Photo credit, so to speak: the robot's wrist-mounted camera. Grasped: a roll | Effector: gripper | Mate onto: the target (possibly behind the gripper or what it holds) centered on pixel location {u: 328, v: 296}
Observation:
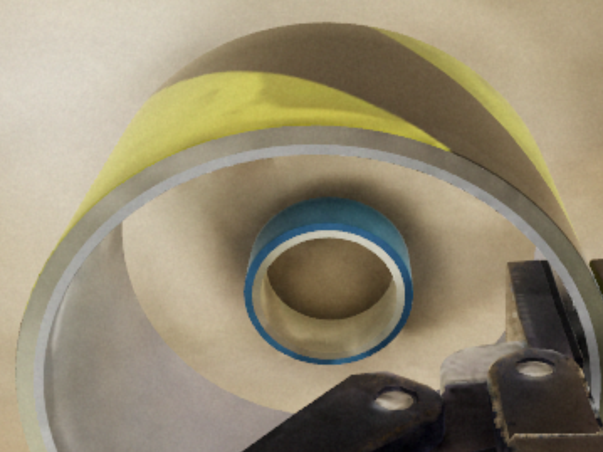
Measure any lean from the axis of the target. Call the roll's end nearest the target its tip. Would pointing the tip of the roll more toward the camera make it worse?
No
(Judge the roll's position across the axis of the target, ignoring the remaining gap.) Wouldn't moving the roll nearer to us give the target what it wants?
No
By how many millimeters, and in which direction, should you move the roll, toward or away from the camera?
16.0 mm away from the camera
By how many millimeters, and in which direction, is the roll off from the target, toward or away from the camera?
16.0 mm toward the camera
